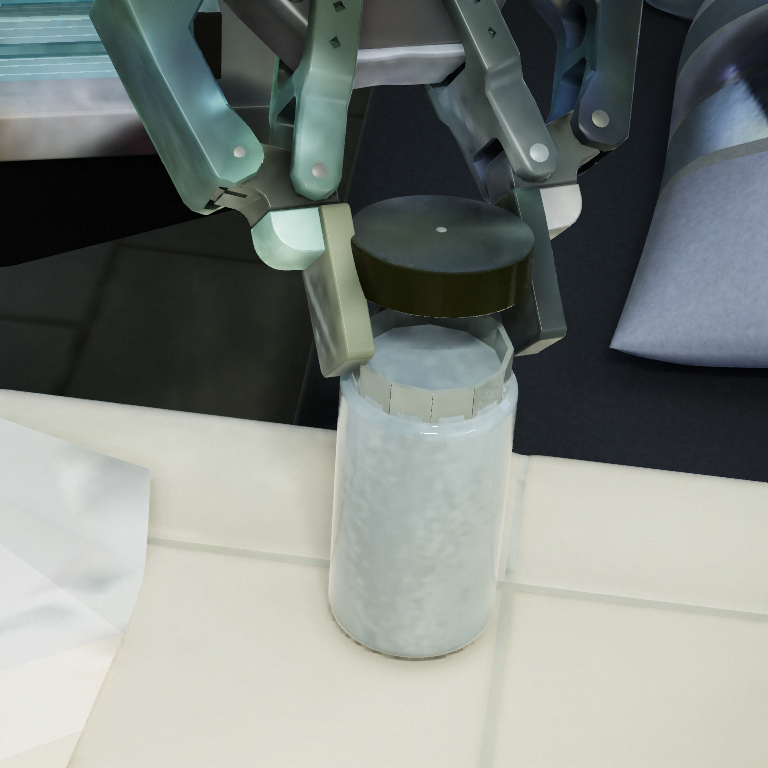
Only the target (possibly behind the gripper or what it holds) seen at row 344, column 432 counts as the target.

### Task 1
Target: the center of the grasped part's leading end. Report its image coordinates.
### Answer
(438, 278)

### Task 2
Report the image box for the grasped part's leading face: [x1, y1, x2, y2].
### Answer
[344, 239, 530, 318]

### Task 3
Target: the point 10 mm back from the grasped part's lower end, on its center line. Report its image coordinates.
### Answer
(440, 239)

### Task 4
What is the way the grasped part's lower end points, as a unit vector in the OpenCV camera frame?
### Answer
[-0.05, 0.89, 0.46]

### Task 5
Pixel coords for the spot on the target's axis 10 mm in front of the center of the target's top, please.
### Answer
(435, 310)

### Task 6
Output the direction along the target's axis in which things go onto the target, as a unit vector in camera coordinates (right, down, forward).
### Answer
[-0.06, 0.79, 0.61]

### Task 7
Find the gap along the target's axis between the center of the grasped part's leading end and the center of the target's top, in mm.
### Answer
11.5 mm

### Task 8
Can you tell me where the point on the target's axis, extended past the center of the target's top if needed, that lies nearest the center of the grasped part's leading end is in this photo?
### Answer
(436, 304)

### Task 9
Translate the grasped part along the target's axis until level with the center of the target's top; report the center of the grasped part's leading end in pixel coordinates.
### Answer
(434, 317)

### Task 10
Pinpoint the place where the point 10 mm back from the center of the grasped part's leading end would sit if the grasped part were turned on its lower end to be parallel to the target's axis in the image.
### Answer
(441, 242)

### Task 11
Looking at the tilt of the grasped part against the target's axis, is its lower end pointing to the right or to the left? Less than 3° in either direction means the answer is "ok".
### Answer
ok

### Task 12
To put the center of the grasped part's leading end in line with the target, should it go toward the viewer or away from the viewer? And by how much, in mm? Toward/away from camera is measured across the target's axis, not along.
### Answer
toward, 10.9 mm

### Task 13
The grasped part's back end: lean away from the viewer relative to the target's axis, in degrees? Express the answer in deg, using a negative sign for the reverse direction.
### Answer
10

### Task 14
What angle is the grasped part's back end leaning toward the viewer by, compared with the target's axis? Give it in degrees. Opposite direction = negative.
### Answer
-10
